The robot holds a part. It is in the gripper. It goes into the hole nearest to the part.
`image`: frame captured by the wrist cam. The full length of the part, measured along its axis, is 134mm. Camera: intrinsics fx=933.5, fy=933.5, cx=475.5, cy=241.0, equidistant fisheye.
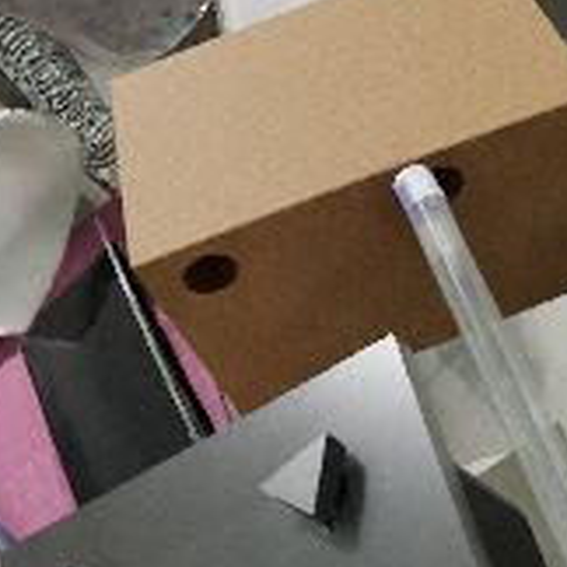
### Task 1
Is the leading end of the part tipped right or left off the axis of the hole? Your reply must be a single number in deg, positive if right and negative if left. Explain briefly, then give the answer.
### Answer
Leading end at (412, 179)
50 mm back along its center line: (506, 382)
If it were straight, that would be at (503, 384)
The difference has a component of 4.0 px right
At about 6.08 px/mm, that's 4.0 / 6.08 = 0.7 mm
Its back end leans asin(0.7 / 50) = 1° that way, so its leading end points left
Answer: -1
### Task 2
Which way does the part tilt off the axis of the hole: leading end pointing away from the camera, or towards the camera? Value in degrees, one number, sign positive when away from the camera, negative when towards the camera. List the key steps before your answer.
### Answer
If it were straight, the part would be seen about 47° from end-on
It's seen about 47° from end-on
Its back end leans 47 - 47 = 0°
Answer: 0
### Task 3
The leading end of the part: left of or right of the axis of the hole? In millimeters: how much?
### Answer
3.8 mm left
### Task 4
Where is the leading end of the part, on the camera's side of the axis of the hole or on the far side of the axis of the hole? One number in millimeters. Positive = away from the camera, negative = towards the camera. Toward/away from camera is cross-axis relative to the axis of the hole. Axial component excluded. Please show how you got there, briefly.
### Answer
Leading end at (412, 179), hole at (436, 188)
Gap along the axis ≈ 3.7 mm
Pushed straight in, it lands at (406, 167)
Its miss has a component of 31.3 px towards the camera
Scale that way ≈ 3.33 px/mm
Offset = 31.3 / 3.33 = 9.4 mm
Answer: -9.4
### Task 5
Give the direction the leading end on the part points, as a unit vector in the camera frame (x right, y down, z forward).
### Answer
[-0.35, -0.71, 0.61]
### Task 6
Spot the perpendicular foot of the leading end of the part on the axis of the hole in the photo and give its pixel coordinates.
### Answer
(442, 200)
